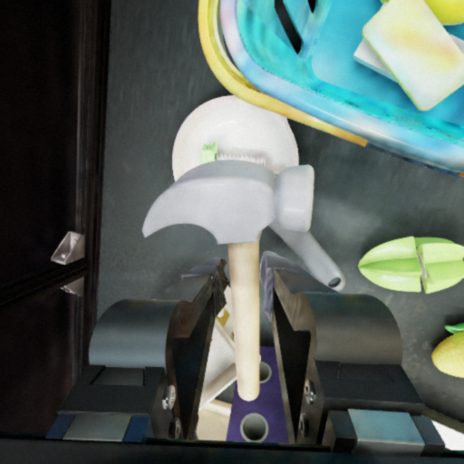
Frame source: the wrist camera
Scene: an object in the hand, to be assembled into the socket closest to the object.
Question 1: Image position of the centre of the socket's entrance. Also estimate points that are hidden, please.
(254, 427)
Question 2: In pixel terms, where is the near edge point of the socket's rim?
(255, 440)
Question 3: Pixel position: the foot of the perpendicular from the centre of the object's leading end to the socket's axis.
(248, 379)
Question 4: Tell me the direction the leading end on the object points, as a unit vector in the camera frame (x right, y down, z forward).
[0.06, 0.86, 0.50]
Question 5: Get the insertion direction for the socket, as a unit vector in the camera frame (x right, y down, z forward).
[0.10, 0.86, 0.50]
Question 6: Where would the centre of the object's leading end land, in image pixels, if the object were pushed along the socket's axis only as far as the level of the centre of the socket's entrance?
(254, 438)
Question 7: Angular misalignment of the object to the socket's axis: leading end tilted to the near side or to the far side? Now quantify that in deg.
0°
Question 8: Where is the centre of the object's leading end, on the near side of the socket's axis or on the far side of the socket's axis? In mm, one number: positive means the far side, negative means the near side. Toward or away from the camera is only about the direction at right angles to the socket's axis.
-8.0
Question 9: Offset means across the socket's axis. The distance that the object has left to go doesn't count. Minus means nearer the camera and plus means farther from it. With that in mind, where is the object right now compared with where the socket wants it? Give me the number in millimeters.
-8.0 mm
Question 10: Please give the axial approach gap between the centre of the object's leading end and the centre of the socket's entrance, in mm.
66.2
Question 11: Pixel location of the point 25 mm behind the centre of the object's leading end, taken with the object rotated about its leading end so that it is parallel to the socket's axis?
(245, 368)
